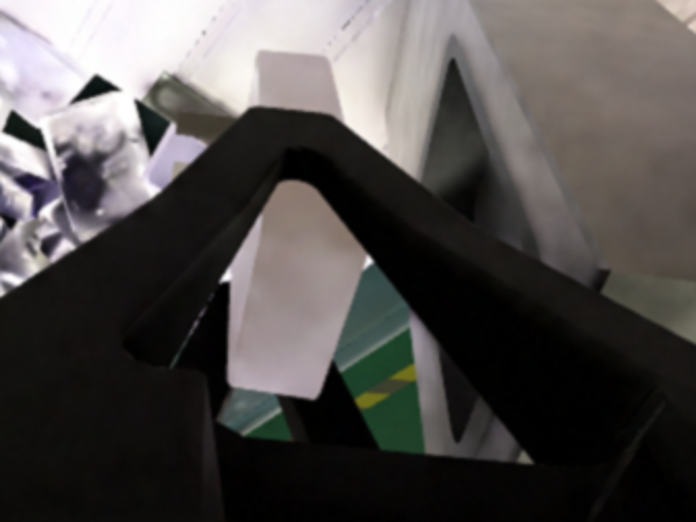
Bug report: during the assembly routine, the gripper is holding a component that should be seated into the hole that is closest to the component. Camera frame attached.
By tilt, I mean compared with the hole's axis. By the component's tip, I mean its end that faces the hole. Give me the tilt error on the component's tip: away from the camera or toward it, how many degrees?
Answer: Away from the camera, 10°

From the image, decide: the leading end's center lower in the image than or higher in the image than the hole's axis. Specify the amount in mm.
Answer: 0.5 mm higher
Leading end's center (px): x=322, y=207
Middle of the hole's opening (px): x=453, y=226
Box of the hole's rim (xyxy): [414, 49, 529, 456]
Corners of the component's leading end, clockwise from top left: x=327, y=49, x=375, y=238, x=315, y=410, x=293, y=190
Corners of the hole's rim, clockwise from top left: x=451, y=49, x=529, y=265, x=455, y=456, x=414, y=206
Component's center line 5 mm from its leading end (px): x=295, y=203
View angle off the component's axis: 78 degrees

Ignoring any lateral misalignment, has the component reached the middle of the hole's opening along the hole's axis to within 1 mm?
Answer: No
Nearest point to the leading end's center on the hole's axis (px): x=322, y=210
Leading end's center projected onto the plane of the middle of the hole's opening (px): x=453, y=223
